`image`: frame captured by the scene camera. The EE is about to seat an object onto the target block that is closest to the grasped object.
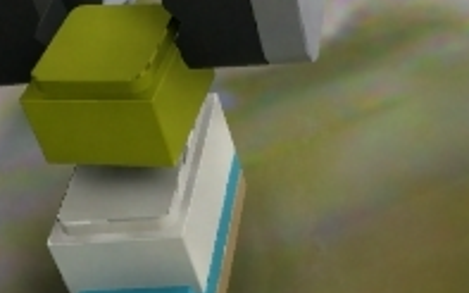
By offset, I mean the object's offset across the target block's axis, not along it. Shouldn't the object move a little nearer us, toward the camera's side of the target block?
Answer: Yes
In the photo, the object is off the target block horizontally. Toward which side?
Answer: The right side
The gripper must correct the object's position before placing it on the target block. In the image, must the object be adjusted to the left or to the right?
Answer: To the left
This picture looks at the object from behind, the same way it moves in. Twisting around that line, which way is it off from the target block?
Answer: Clockwise.
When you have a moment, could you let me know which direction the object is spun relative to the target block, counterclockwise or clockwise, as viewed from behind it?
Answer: Clockwise
